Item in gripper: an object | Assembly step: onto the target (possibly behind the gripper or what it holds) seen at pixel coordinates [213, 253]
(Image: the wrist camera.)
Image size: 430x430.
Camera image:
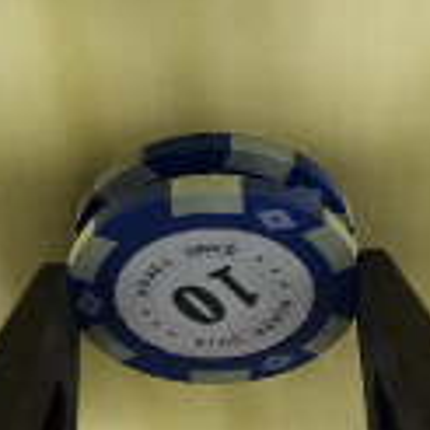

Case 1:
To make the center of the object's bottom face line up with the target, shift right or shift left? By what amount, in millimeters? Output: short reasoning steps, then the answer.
Leading end at (213,280), target at (213,253)
Gap along the axis ≈ 5.6 mm
Pushed straight on, it lands at (213,249)
Its miss has a component of 0.6 px left
Scale that way ≈ 6.97 px/mm
Offset = 0.6 / 6.97 = 0.1 mm
Final answer: right, 0.1 mm
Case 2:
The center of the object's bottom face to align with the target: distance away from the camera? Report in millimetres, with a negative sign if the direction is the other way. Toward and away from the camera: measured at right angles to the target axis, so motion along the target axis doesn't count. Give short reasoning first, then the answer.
Leading end at (213,280), target at (213,253)
Gap along the axis ≈ 5.6 mm
Pushed straight on, it lands at (213,249)
Its miss has a component of 3.4 px towards the camera
Scale that way ≈ 4.72 px/mm
Offset = 3.4 / 4.72 = 0.7 mm
Final answer: 0.7
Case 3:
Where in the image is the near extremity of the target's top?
(211,146)
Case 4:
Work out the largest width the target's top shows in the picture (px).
279 px
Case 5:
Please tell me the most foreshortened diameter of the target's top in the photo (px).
188 px
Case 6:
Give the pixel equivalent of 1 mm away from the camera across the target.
4.7
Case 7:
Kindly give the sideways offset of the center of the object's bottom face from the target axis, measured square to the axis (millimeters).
0.7 mm
